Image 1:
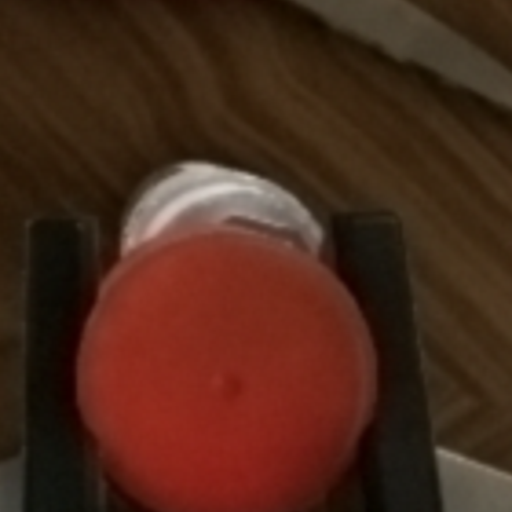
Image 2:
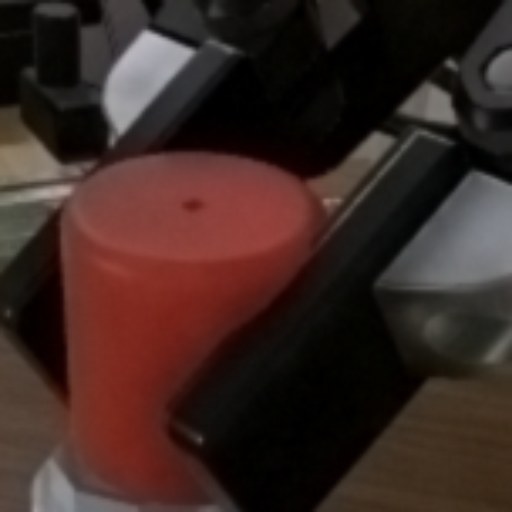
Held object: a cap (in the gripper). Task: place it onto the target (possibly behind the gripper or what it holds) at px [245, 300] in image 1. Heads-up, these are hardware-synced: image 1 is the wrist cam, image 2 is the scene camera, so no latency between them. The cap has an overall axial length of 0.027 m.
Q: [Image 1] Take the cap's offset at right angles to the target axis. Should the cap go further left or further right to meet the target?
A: right
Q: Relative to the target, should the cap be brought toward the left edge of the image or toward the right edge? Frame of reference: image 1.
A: It should be brought toward the right edge.
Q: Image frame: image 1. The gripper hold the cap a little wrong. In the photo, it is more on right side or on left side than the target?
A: Left side
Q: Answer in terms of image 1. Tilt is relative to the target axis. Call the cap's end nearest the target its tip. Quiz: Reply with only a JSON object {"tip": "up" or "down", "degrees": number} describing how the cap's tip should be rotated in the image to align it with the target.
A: {"tip": "up", "degrees": 3}
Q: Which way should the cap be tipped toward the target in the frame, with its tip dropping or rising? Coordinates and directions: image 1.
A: rising
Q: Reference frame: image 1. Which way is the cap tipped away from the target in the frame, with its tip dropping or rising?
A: dropping
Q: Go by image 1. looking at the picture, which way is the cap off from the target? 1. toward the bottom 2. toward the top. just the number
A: 1
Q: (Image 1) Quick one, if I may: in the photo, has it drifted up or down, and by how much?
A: Down, 4.6 mm
